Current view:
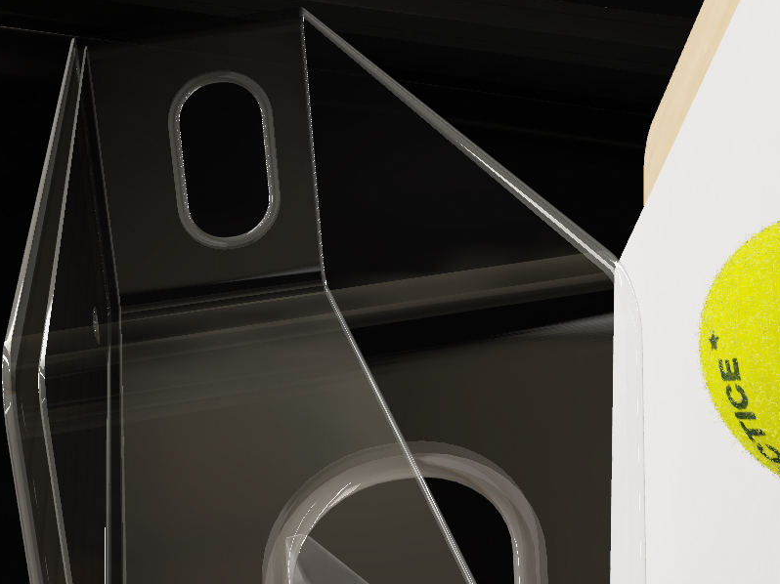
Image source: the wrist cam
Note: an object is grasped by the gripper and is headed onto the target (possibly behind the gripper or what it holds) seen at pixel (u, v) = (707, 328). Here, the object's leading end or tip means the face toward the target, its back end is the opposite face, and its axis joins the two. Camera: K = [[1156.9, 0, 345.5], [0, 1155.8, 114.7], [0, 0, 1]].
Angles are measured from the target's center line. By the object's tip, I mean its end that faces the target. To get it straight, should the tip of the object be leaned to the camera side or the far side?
Lean it 11.4° to the camera side.

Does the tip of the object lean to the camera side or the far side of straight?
It leans to the far side, by 11.4°.

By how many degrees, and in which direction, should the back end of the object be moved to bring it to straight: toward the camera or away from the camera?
11.4°, away from the camera

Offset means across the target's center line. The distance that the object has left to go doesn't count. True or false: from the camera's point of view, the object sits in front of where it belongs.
True

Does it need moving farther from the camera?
Yes.

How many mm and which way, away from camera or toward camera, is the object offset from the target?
8.5 mm toward the camera.

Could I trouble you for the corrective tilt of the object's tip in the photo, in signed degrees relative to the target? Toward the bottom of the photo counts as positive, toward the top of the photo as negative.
+16.3°

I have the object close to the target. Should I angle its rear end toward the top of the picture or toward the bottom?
Top
